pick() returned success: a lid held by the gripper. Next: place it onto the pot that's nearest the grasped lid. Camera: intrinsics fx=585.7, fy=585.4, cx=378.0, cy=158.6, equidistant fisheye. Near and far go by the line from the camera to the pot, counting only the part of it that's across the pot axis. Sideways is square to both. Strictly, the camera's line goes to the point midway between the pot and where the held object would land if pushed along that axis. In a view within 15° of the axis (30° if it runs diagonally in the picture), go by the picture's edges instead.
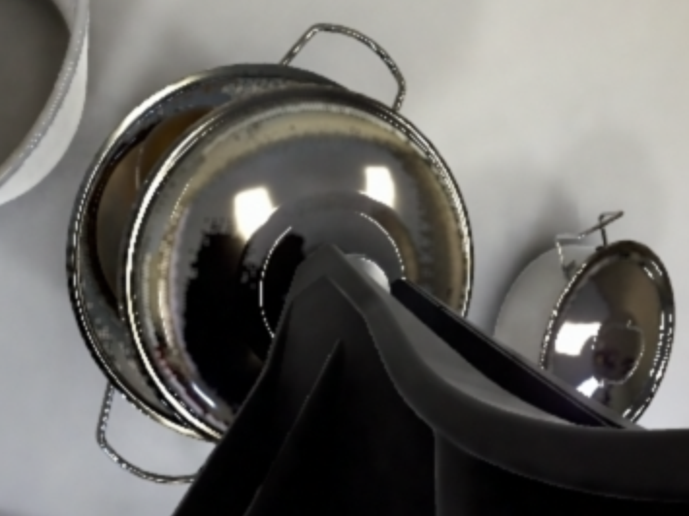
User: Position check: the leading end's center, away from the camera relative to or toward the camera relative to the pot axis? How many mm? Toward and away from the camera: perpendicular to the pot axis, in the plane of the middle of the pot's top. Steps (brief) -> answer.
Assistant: Leading end at (316, 280), pot at (268, 262)
Gap along the axis ≈ 2.8 mm
Pushed straight on, it lands at (311, 279)
Its miss has a component of 45.9 px away from the camera
Scale that way ≈ 3.79 px/mm
Offset = 45.9 / 3.79 = 12.1 mm
=> 12.1 mm away
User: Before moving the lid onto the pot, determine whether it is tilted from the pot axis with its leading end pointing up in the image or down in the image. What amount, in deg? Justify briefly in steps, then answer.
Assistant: Leading end at (316, 280)
10 mm back along its center line: (332, 288)
If it were straight, that would be at (332, 288)
The difference has a component of 0.0 px down in the image
At about 4.33 px/mm, that's 0.0 / 4.33 = 0.0 mm
Its back end leans asin(0.0 / 10) = 0° that way
=> 0°
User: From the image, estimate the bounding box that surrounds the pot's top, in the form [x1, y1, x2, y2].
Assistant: [69, 64, 433, 445]
